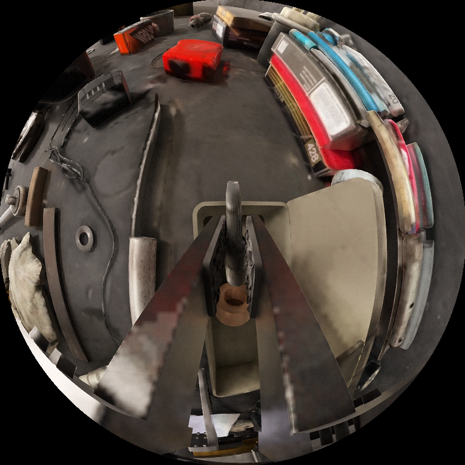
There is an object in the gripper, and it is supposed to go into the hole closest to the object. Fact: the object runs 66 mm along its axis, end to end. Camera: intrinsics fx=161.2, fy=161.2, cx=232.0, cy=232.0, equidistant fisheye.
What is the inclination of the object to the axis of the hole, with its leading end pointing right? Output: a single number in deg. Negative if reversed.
5.0

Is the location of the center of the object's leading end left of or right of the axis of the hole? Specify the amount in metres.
0.001 m left

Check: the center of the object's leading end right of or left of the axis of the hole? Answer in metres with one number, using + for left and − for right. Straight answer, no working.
0.001

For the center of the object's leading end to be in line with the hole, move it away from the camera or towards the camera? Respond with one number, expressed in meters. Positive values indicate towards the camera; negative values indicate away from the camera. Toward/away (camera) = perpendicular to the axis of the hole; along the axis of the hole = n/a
0.003

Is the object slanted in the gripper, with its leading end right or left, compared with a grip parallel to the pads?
right

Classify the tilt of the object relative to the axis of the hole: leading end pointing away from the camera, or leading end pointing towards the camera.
away

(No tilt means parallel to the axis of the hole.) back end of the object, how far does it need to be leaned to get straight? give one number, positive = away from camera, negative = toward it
+6.8°

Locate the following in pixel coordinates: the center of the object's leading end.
x=236, y=279

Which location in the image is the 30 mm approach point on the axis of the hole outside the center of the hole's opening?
x=238, y=267

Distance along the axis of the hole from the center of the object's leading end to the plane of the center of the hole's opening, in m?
0.016 m

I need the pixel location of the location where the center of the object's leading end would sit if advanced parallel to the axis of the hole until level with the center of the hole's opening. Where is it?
x=234, y=293

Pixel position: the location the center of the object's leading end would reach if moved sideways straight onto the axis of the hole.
x=236, y=282
